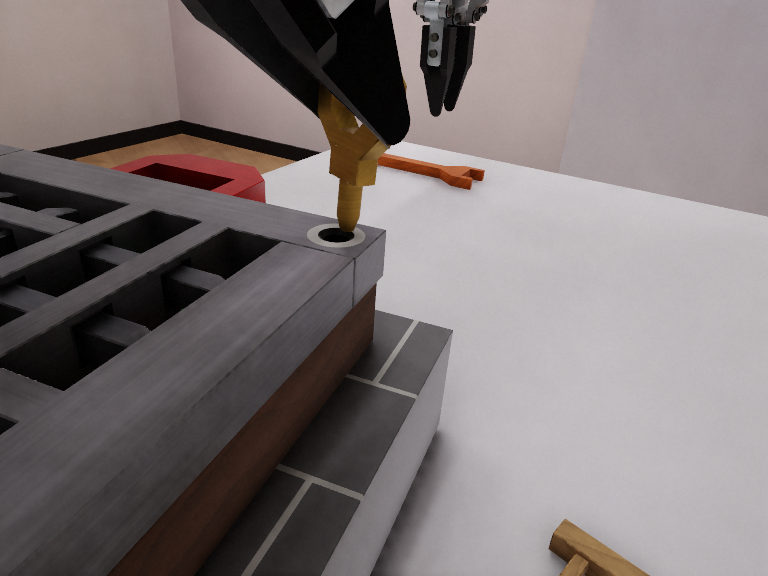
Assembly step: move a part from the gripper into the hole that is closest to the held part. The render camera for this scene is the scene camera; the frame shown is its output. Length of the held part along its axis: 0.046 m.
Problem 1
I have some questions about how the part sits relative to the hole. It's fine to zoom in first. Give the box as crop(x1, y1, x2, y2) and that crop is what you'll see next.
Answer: crop(260, 130, 430, 300)
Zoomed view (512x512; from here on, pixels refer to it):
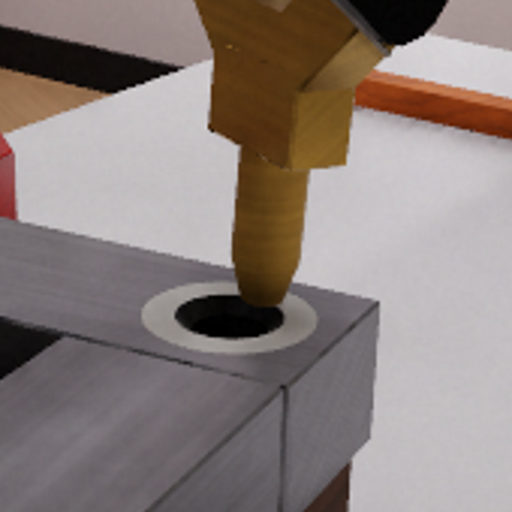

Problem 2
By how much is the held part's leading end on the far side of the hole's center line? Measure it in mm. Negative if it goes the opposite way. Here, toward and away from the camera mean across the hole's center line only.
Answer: 1.9

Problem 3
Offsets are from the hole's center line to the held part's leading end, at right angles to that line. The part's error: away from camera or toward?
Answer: Away from the camera.

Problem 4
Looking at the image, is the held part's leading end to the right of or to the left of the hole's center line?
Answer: right

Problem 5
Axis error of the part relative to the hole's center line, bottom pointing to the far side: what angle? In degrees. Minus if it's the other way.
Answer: -1.8

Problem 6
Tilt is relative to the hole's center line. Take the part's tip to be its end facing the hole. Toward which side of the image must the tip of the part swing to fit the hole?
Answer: Right

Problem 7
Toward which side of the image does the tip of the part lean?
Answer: Left

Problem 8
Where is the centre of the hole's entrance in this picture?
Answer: (229, 316)

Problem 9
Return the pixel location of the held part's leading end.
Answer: (261, 300)

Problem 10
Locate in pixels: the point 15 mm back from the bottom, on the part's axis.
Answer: (277, 130)

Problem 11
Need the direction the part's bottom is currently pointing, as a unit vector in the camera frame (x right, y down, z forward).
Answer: [-0.12, 0.88, 0.45]

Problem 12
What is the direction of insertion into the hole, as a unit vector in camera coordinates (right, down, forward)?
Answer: [-0.07, 0.87, 0.48]

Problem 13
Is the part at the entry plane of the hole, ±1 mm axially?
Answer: yes

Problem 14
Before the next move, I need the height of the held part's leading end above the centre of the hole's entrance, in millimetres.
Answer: 0.8

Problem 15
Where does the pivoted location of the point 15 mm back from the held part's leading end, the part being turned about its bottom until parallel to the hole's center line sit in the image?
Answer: (267, 131)

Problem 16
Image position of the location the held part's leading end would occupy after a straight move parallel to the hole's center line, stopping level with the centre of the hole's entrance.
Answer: (261, 308)
